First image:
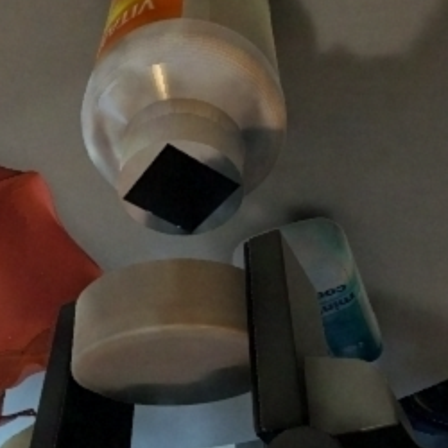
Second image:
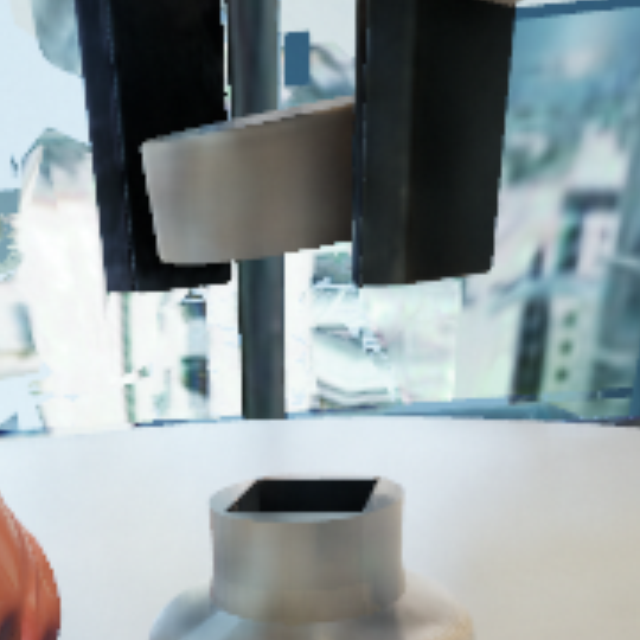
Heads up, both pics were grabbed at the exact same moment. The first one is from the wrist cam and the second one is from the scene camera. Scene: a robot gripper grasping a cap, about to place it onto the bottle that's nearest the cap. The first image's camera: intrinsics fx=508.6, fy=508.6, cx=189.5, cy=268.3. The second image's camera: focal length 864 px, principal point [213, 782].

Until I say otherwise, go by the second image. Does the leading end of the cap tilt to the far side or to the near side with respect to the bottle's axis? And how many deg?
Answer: 6.7° to the far side
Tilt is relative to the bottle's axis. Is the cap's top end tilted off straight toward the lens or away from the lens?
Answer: Toward the lens, 6.7 degrees.
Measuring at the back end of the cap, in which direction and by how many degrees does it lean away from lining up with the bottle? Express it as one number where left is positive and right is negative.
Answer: +4.5°
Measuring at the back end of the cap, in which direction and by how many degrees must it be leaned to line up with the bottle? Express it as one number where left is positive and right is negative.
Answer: -4.5°
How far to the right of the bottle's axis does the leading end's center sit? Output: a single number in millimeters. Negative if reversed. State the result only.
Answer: 0.1
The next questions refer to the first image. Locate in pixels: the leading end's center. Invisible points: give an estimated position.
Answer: [175, 313]
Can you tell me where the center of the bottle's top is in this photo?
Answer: [180, 192]
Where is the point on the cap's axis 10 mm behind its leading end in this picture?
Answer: [177, 359]
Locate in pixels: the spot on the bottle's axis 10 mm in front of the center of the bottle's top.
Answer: [178, 221]
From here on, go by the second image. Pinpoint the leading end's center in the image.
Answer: [301, 229]
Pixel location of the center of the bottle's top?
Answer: [305, 494]
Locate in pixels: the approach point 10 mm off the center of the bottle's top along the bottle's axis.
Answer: [303, 427]
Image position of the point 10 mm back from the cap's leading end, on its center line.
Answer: [293, 138]
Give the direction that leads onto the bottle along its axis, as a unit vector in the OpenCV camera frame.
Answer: [0.08, 0.84, 0.53]
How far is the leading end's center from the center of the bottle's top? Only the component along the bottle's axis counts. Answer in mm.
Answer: 35.6 mm
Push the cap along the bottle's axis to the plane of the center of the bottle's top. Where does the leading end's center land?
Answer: [305, 495]
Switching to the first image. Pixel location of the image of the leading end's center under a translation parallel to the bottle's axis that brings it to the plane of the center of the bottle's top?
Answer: [182, 192]
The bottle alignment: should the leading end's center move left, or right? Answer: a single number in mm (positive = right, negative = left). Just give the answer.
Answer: -0.5
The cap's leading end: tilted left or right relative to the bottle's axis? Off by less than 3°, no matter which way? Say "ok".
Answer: Left
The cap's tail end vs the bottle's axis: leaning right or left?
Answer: Right
